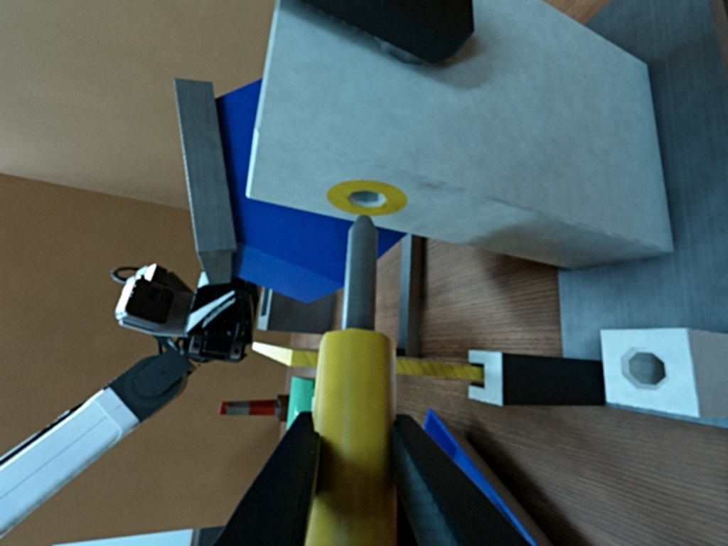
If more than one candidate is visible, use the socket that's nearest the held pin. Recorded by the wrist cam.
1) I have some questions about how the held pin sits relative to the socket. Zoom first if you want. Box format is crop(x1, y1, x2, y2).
crop(250, 90, 500, 340)
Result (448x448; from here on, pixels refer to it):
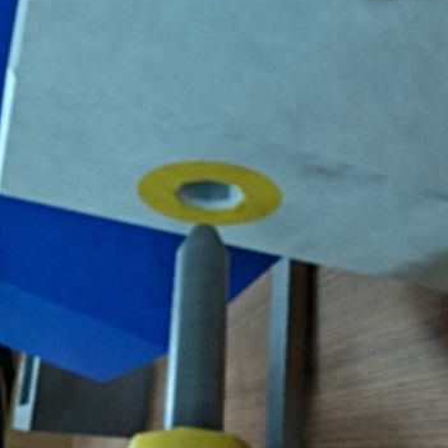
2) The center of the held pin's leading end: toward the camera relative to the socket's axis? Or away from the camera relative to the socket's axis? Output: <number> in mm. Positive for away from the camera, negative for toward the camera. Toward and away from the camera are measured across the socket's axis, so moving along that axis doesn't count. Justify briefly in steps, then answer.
Leading end at [204, 230], socket at [209, 197]
Gap along the axis ≈ 10.3 mm
Pushed straight in, it lands at [209, 171]
Its miss has a component of 25.3 px toward the camera
Scale that way ≈ 2.71 px/mm
Offset = 25.3 / 2.71 = 9.3 mm
Answer: -9.3
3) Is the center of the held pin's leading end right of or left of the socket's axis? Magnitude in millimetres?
0.4 mm left
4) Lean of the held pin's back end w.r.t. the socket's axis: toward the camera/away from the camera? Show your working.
If it were straight, the held pin would be seen about 68° from end-on
It's seen about 50° from end-on
Its back end leans 68 - 50 = 18° toward the camera, so its leading end points away from the camera
Answer: toward
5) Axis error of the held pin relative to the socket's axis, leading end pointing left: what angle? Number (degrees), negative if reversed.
1
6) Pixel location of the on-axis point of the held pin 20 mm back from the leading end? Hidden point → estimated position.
[198, 340]
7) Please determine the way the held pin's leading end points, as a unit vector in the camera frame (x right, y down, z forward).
[0.04, -0.86, 0.51]
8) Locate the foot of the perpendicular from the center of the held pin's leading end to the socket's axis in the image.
[205, 251]
